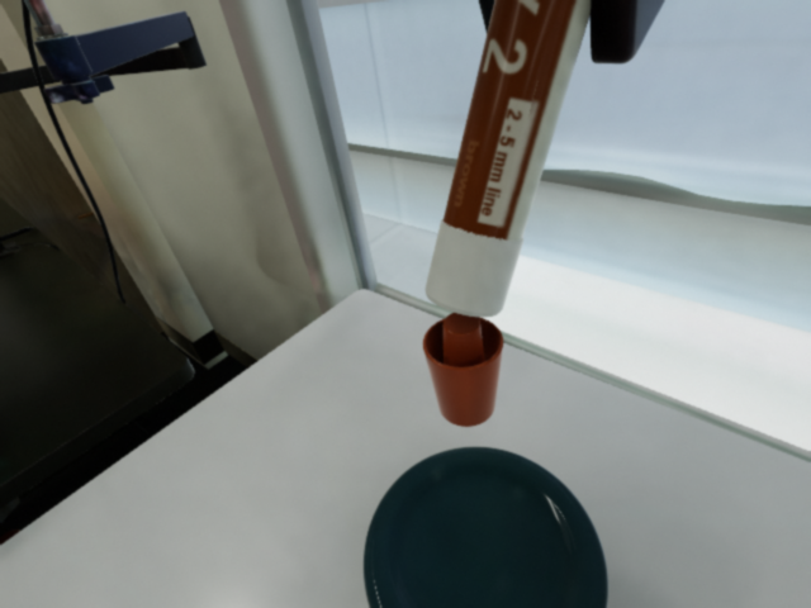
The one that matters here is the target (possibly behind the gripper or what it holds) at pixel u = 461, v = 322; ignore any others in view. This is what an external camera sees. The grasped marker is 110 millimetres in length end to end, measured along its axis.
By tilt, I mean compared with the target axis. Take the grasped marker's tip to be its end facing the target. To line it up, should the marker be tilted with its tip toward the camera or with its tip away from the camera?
Tilt it 18° with its tip away from the camera.
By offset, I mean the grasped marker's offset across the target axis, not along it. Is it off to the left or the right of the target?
right
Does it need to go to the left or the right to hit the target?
left
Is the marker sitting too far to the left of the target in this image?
No
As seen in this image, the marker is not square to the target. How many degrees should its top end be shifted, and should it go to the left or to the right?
17 degrees, to the left
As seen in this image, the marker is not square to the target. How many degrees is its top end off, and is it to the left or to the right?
17 degrees, to the right
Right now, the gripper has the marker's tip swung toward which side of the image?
Left
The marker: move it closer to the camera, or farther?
Closer
